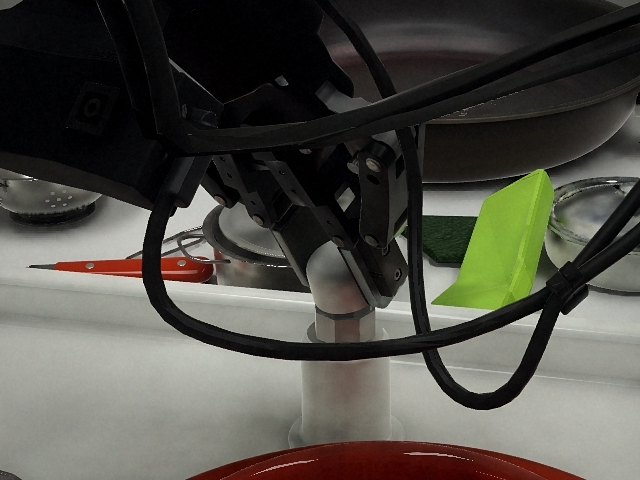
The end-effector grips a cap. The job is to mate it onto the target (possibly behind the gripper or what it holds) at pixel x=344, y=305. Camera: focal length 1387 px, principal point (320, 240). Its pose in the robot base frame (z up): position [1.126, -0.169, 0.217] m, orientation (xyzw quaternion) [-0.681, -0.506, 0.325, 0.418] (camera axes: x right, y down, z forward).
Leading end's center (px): (350, 287)
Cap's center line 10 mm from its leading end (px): (343, 269)
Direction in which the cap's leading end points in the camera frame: [0.30, 0.76, 0.58]
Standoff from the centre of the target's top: 10 mm
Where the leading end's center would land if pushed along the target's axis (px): (350, 307)
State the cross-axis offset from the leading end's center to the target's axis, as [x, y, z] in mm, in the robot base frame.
[-2.7, -1.7, 0.0]
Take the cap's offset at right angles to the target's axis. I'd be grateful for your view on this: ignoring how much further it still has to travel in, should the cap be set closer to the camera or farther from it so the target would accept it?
farther
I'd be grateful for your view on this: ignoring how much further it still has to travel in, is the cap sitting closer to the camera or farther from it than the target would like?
closer
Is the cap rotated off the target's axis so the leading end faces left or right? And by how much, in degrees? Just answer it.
16.1° right
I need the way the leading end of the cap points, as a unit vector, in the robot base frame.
[-0.10, 0.32, -0.94]
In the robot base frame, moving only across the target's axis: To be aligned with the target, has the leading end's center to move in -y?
Yes
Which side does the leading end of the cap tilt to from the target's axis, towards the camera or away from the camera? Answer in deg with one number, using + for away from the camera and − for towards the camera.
+11.6
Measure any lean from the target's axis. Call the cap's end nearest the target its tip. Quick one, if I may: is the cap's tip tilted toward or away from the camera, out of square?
Away
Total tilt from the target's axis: 19.8°
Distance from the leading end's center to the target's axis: 3 mm
